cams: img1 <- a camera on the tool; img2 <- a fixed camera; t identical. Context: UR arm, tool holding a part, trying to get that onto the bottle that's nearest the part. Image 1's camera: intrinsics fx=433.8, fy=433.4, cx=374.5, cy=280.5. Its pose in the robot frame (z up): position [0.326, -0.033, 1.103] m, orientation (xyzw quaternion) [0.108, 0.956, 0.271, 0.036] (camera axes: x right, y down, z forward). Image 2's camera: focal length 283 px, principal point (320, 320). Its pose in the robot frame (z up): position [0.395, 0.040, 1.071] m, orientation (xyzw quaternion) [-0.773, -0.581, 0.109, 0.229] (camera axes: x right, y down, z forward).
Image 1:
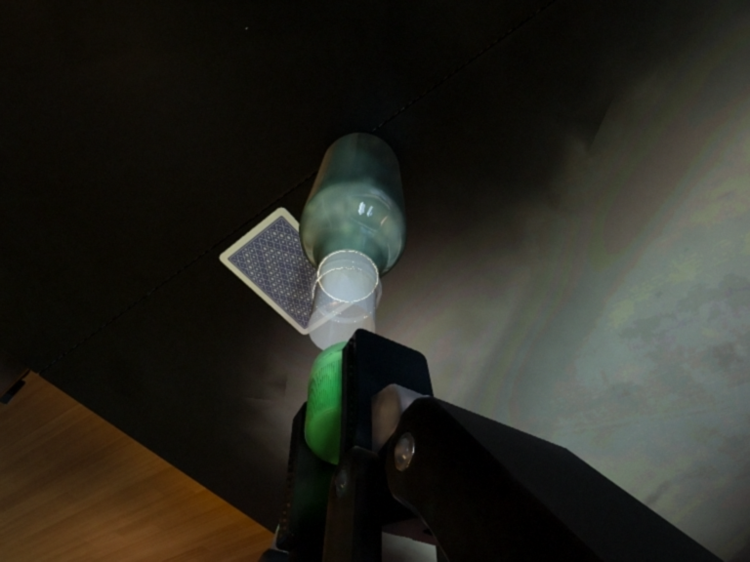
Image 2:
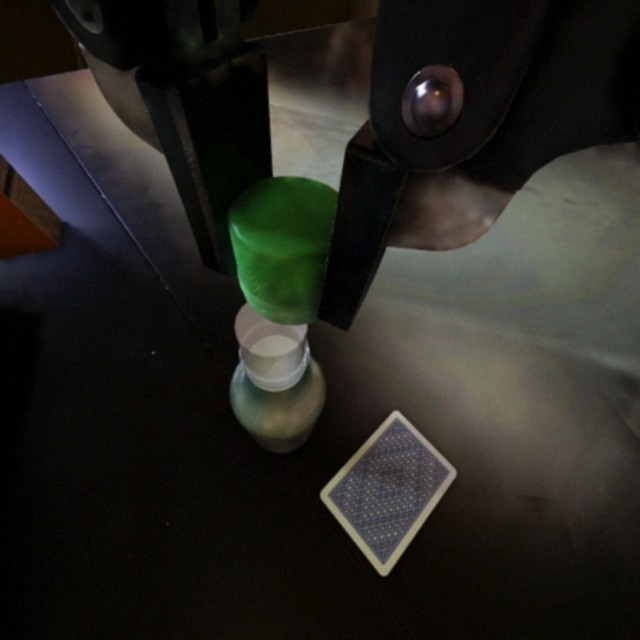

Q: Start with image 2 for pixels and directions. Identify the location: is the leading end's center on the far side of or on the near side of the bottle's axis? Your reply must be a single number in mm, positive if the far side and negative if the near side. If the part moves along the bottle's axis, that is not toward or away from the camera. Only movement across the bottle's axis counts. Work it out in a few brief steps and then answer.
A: Image 2: leading end at (292, 284), bottle at (271, 323)
Image 1: leading end at (354, 373), bottle at (341, 329)
Let g be the gap along the axis, d the offset away from image 2's camera, and s the offset to the right in image 2
s ≈ 6.1 mm
In image 2 it looks 9.4 mm out along the axis: 0.47 g + 0.88 d - 0.07 s = 9.4
In image 1 it looks 12.0 mm out along the axis: 0.62 g - 0.12 d + 0.77 s = 12.0
Solving: g = 12.6 mm, d = 4.4 mm
So: 4.4

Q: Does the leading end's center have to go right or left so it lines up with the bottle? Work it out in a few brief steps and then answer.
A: Leading end at (292, 284), bottle at (271, 323)
Gap along the axis ≈ 12.6 mm
Pushed straight on, it lands at (292, 309)
Its miss has a component of 20.8 px right
Scale that way ≈ 3.43 px/mm
Offset = 20.8 / 3.43 = 6.1 mm
So: Left

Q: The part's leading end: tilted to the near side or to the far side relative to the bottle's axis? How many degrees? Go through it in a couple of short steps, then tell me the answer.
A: Leading end at (292, 284)
20 mm back along its center line: (293, 221)
If it were straight, that would be at (293, 225)
The difference has a component of 4.1 px to the far side
At about 3.58 px/mm, that's 4.1 / 3.58 = 1.1 mm
Its tail end leans asin(1.1 / 20) = 3° that way, so its leading end points to the near side
So: Near side, 3°

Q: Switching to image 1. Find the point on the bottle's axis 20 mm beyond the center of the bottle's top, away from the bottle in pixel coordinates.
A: (335, 376)

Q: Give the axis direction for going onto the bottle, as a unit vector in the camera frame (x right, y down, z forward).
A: [0.01, -0.52, 0.85]

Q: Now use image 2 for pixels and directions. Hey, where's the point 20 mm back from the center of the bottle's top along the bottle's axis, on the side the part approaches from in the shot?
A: (267, 282)

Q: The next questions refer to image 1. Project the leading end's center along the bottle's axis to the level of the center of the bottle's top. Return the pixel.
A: (356, 345)

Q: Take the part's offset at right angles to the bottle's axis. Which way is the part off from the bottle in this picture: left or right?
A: right

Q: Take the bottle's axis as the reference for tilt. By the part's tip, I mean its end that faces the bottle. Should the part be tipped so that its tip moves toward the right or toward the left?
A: Its tip should move toward the right.

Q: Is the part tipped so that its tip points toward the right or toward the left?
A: Its tip points toward the left.
